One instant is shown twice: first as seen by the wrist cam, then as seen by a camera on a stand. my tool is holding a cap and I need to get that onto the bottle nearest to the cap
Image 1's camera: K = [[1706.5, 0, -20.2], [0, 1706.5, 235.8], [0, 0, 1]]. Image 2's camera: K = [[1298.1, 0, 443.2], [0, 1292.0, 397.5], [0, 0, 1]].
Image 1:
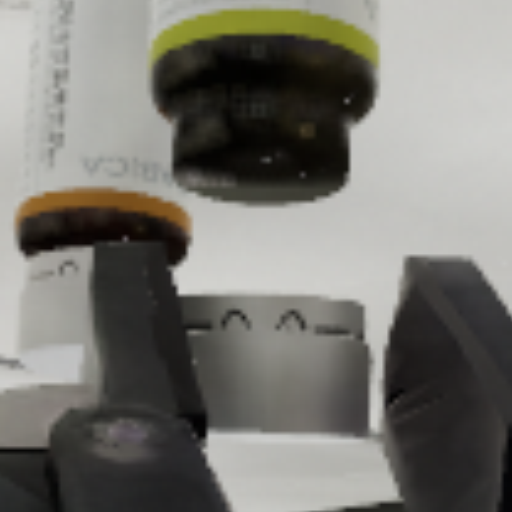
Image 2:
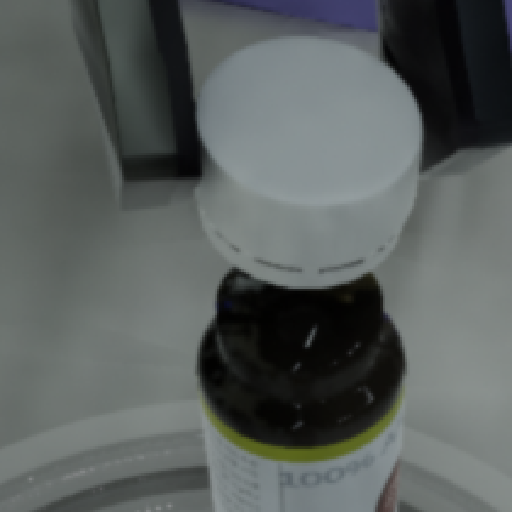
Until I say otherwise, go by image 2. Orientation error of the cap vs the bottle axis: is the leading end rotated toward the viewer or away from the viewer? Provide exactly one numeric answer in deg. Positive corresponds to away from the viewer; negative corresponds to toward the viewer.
8.6

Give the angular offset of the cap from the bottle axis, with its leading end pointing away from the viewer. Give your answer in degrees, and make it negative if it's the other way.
8.6

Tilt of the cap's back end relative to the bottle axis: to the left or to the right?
right

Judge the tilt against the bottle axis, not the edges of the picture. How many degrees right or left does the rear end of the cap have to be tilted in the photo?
4.3° left.

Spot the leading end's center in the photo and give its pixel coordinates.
[302, 207]

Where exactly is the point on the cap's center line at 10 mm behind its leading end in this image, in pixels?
[308, 141]

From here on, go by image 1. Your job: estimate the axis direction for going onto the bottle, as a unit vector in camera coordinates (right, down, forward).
[0.08, -0.95, 0.30]

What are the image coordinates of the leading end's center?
[261, 303]

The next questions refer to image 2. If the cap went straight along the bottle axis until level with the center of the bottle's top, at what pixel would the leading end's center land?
[304, 298]

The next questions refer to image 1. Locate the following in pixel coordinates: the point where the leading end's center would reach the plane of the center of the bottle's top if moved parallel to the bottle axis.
[265, 177]

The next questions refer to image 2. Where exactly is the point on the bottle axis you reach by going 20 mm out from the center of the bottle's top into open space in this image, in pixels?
[295, 161]

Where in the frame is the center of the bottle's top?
[299, 301]

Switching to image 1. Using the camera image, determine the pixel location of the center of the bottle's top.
[259, 177]

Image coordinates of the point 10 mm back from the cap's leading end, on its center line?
[259, 402]

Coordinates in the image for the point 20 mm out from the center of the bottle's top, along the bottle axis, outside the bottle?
[252, 365]

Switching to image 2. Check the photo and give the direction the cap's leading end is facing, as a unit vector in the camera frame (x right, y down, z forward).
[-0.15, 0.50, 0.85]

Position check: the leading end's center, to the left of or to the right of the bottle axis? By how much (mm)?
0.5 mm right

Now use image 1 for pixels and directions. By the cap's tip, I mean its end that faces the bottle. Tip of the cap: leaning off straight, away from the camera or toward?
Toward
